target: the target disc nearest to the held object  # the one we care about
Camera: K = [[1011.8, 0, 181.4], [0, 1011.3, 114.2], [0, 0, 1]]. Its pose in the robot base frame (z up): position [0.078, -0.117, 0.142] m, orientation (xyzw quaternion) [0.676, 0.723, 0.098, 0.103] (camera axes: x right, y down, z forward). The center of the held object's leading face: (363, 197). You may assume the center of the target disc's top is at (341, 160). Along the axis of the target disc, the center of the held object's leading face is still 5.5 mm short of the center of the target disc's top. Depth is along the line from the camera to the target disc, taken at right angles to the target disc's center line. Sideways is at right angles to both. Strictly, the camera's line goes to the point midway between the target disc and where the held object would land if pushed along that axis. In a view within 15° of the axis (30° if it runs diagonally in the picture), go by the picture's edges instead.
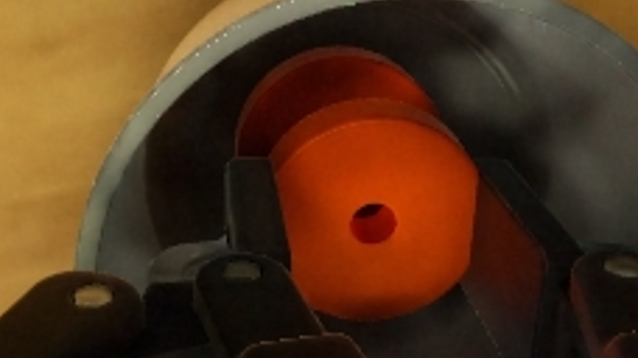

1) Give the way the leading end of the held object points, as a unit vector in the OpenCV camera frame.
[0.00, -0.35, 0.94]

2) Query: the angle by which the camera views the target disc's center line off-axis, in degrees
20.4°

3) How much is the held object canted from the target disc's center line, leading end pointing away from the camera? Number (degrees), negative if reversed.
-3.9

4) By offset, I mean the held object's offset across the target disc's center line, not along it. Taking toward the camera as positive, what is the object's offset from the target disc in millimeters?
-5.7 mm

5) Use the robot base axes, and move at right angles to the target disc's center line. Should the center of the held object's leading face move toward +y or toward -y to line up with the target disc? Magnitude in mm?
-y, 3.5 mm

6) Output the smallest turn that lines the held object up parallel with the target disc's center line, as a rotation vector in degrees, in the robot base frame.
[1, -4, 0]
